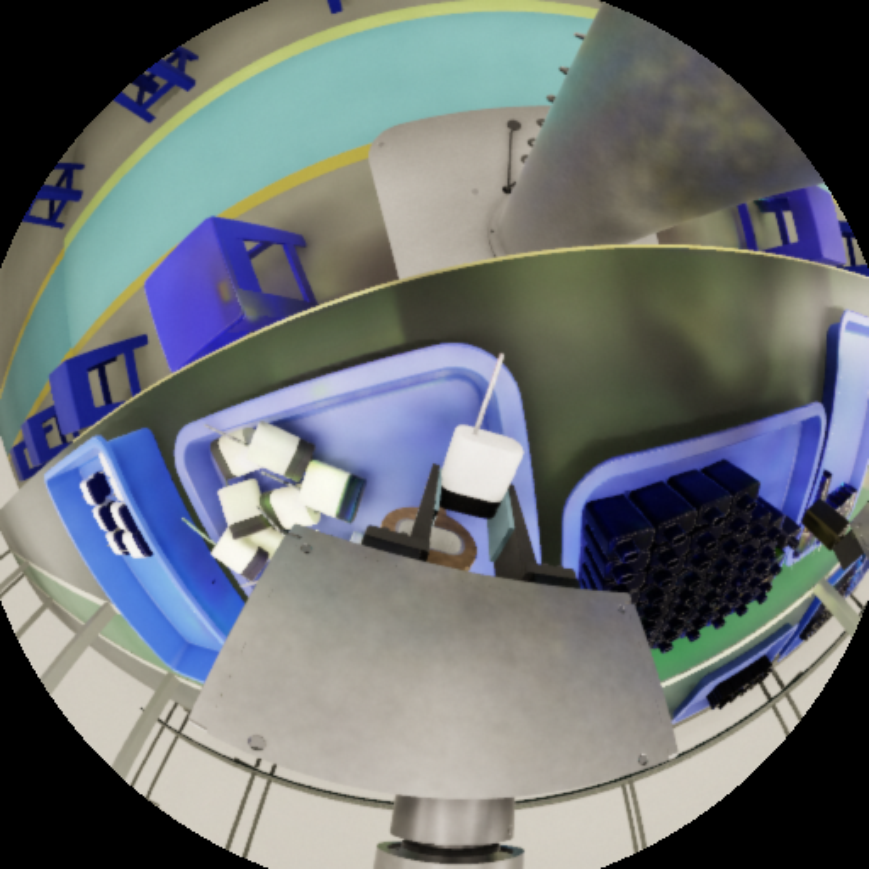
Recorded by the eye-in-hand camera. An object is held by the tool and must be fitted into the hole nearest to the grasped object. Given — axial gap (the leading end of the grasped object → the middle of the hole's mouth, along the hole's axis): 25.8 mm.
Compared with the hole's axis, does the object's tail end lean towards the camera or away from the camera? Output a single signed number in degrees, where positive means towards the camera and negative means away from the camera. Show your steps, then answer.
If it were straight, the object would be seen about 61° from end-on
It's seen about 55° from end-on
Its tail end leans 61 - 55 = 6° towards the camera, so its leading end points away from the camera
Final answer: +6

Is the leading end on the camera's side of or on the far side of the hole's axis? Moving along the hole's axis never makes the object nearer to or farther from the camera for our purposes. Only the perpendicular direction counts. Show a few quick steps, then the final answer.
Leading end at [464, 504], hole at [430, 536]
Gap along the axis ≈ 25.8 mm
Pushed straight in, it lands at [450, 536]
Its miss has a component of 8.1 px away from the camera
Scale that way ≈ 0.91 px/mm
Offset = 8.1 / 0.91 = 8.9 mm
Final answer: far side
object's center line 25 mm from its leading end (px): [478, 471]
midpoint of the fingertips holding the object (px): [466, 494]
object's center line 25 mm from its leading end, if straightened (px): [479, 469]
